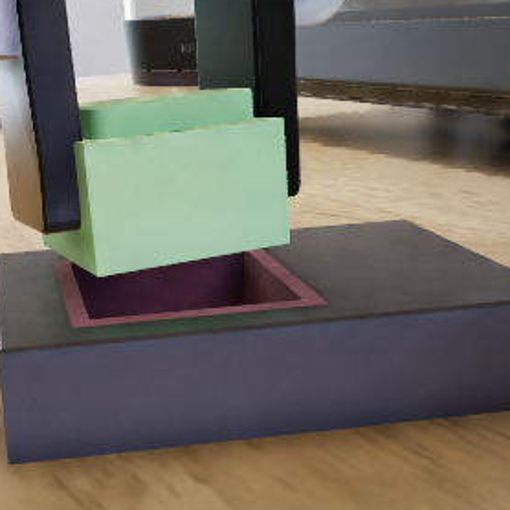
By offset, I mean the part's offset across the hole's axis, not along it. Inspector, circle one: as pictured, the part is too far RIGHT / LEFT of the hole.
Left

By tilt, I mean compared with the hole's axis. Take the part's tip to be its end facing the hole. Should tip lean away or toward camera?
away

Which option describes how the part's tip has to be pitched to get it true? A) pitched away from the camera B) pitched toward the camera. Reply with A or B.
A

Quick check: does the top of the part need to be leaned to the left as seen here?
No.

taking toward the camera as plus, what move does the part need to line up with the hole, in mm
+2 mm

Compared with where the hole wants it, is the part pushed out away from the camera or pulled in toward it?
Pushed out
